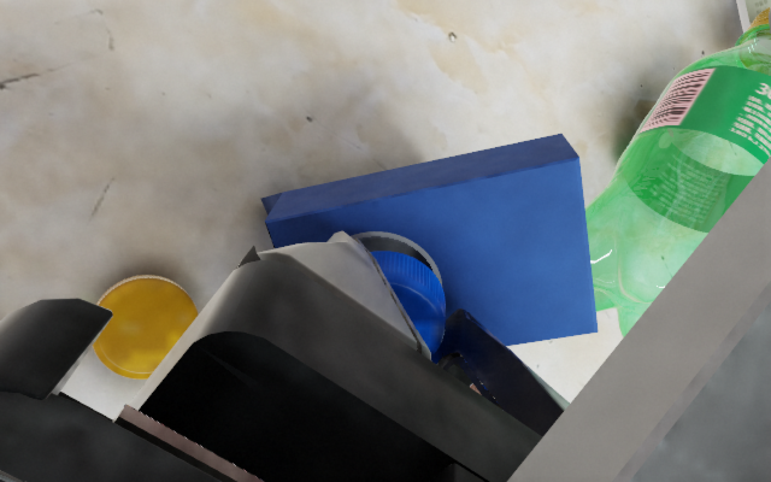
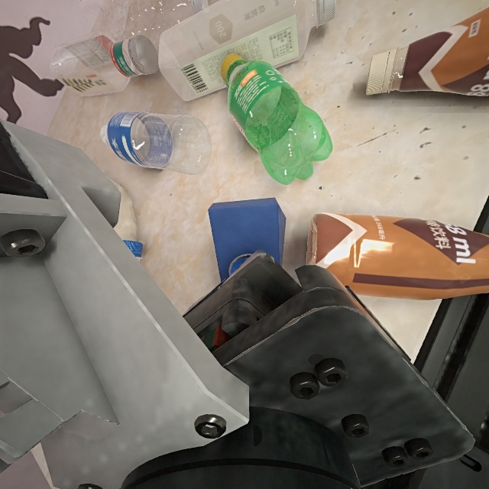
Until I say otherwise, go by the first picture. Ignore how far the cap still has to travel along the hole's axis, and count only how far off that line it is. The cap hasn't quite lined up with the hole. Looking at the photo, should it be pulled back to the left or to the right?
It should be pulled back to the left.
